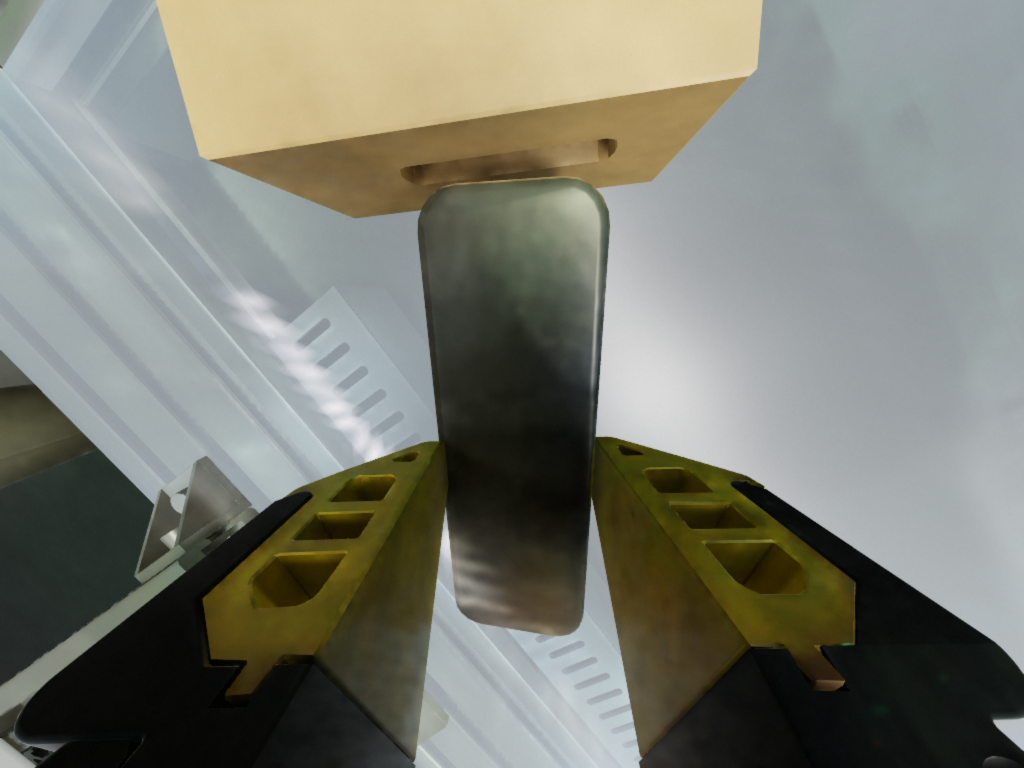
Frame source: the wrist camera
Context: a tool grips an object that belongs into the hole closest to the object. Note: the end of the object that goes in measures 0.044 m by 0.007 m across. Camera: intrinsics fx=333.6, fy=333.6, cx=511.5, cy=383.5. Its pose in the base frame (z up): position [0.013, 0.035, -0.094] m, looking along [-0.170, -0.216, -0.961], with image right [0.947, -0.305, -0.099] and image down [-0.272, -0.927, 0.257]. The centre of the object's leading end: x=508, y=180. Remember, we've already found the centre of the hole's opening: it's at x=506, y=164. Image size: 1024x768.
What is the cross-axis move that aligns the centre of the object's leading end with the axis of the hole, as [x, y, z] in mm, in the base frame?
[-0.8, 0.2, -5.3]
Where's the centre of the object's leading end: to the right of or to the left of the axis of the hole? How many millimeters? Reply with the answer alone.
0 mm
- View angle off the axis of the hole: 71.1°
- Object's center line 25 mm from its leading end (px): x=511, y=298
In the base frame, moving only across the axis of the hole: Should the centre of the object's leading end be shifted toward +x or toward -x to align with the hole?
-x
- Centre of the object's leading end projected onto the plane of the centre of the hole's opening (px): x=506, y=154
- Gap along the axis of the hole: 5 mm
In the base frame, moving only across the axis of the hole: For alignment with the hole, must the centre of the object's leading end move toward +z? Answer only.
No
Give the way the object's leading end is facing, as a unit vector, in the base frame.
[0.29, 0.95, 0.07]
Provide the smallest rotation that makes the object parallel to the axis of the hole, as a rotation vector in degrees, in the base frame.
[-4, 1, 4]
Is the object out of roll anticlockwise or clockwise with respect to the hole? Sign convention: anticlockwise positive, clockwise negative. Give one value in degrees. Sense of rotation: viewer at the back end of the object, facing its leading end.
4.7
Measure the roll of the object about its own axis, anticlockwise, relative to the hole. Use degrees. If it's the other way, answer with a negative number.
4.7
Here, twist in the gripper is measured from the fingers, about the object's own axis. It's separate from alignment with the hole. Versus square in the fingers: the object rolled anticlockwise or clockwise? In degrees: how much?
11.3° anticlockwise
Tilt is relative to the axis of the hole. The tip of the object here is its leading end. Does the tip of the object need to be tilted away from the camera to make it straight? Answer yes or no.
yes
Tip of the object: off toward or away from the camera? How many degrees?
Toward, 4.6°
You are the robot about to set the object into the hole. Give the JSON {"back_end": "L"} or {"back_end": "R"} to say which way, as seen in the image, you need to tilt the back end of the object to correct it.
{"back_end": "R"}
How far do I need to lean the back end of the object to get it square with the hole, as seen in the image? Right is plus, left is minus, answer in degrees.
3.9°
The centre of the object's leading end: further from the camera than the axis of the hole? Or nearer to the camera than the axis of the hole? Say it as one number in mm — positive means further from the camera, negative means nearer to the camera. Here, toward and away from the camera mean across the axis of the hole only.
-5
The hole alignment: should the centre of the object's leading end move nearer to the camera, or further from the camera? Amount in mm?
5 mm further
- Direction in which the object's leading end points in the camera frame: [-0.02, -0.94, -0.33]
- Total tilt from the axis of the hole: 6.0°
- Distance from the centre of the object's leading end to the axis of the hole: 5 mm
